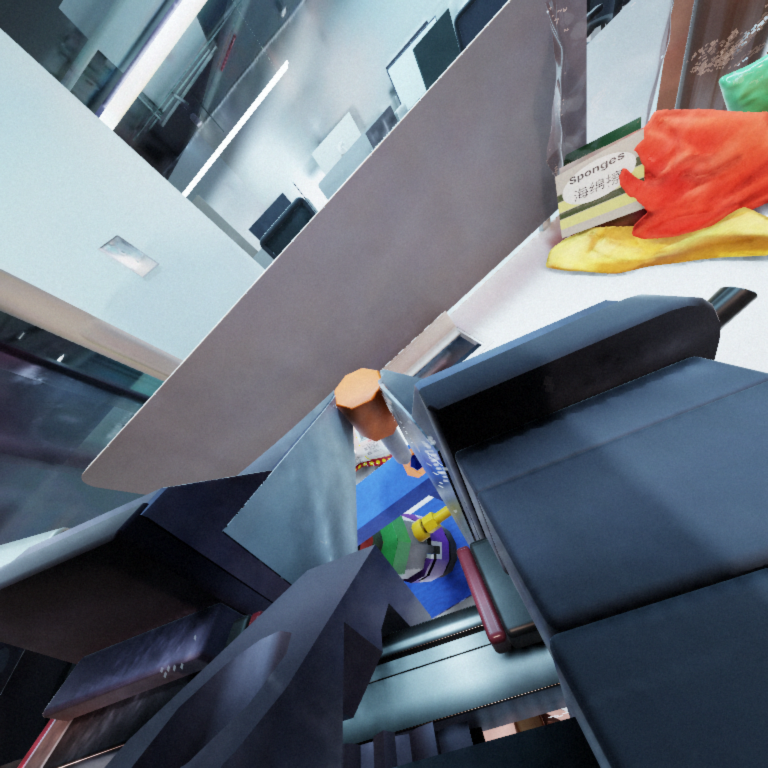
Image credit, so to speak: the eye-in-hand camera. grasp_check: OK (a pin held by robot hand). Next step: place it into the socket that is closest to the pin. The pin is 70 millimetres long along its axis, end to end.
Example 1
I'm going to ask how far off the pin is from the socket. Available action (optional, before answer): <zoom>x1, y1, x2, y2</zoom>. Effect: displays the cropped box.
<zoom>350, 410, 470, 530</zoom>
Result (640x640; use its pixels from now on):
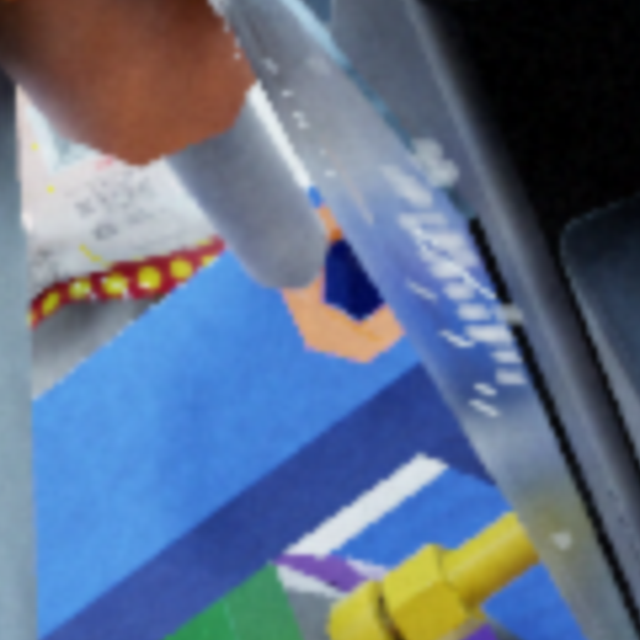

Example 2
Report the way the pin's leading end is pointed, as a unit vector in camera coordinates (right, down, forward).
[0.33, 0.64, 0.70]

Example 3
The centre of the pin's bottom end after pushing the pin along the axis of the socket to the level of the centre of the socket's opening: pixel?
(400, 323)

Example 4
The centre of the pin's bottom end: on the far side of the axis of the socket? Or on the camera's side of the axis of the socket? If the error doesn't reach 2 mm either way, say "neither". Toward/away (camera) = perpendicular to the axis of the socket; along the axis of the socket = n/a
Camera's side

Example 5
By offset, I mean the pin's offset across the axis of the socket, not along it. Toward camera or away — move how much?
9.2 mm away from the camera.

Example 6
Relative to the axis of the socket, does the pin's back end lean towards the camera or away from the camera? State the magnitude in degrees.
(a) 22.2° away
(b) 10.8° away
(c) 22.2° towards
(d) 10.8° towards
d

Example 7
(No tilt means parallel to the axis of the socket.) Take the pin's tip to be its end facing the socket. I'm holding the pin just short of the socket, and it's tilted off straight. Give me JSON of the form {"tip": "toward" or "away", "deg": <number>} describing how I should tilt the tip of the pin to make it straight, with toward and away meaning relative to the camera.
{"tip": "toward", "deg": 10.8}

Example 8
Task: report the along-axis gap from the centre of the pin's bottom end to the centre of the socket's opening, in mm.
25.3

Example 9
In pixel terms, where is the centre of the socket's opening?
(356, 269)

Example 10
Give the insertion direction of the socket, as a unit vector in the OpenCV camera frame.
[0.58, 0.51, 0.63]

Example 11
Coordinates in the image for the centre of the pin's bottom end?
(296, 263)

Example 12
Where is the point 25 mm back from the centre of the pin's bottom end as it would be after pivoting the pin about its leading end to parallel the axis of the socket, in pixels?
(165, 188)

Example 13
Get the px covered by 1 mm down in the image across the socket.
7.7

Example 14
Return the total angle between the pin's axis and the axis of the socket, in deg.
16.3
